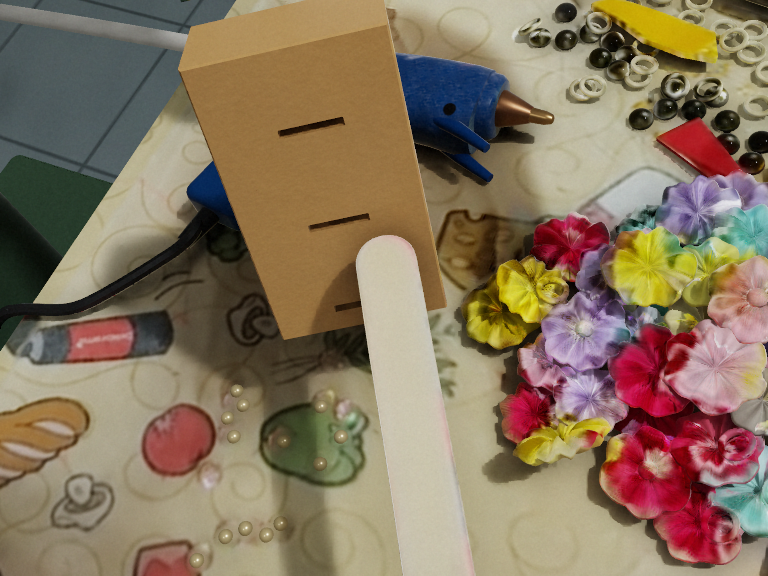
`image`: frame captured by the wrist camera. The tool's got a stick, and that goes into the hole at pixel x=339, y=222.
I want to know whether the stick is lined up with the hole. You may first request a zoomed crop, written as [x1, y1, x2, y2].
[250, 150, 510, 410]
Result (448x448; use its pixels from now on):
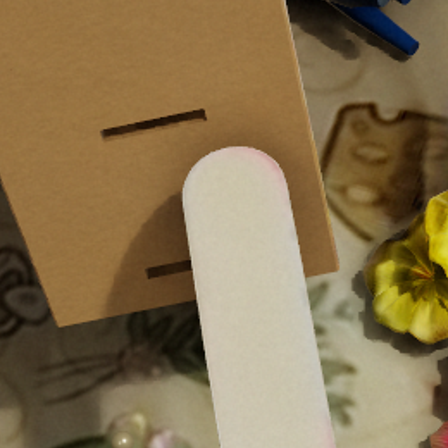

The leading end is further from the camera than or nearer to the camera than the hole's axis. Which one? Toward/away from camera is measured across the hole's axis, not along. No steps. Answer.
further

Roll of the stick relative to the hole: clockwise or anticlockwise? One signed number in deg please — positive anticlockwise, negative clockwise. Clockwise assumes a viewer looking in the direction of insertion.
0

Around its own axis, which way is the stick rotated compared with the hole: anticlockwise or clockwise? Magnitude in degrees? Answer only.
0°

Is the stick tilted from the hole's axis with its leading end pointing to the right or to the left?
left

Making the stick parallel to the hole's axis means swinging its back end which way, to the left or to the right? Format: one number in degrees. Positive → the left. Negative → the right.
4

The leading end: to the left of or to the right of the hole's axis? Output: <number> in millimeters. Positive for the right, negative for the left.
10

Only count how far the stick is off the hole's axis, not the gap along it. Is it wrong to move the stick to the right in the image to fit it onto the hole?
Yes

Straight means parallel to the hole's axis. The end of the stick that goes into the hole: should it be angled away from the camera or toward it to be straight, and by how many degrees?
Away from the camera, 26°

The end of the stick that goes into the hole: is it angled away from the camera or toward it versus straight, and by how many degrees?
Toward the camera, 26°
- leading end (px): (227, 149)
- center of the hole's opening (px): (153, 125)
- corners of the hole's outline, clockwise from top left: (99, 130), (204, 108), (207, 120), (103, 142)
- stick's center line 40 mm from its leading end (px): (272, 421)
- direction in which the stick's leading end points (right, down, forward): [-0.15, -0.89, 0.43]
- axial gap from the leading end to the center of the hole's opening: 6 mm
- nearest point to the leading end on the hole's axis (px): (154, 149)
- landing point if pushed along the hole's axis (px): (224, 125)
